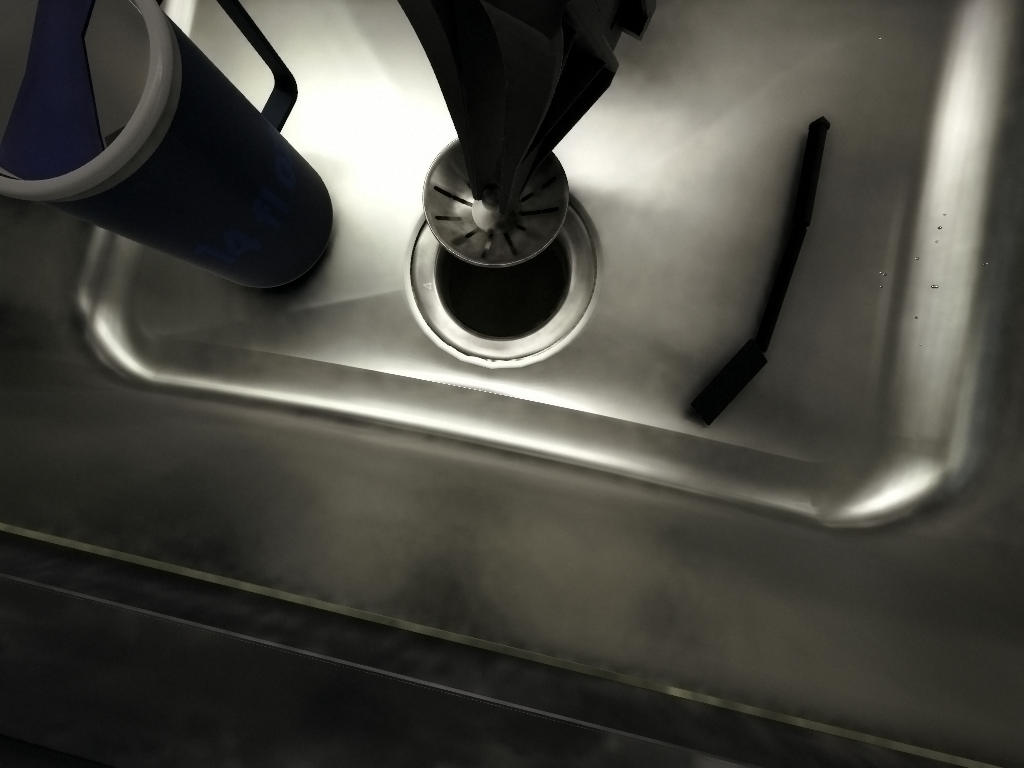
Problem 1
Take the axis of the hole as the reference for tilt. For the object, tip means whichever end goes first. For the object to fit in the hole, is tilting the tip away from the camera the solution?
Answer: Yes
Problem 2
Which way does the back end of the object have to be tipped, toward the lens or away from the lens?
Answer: Toward the lens
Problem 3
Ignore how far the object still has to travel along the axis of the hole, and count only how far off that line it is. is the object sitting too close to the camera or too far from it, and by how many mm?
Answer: too far from the camera, 32 mm
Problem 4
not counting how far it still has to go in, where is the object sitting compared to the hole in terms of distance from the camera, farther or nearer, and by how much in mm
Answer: farther, 32 mm
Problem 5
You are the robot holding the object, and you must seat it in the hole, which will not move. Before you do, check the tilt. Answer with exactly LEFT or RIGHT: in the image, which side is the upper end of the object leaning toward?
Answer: RIGHT
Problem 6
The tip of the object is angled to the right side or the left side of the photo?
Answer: It is angled to the left side.
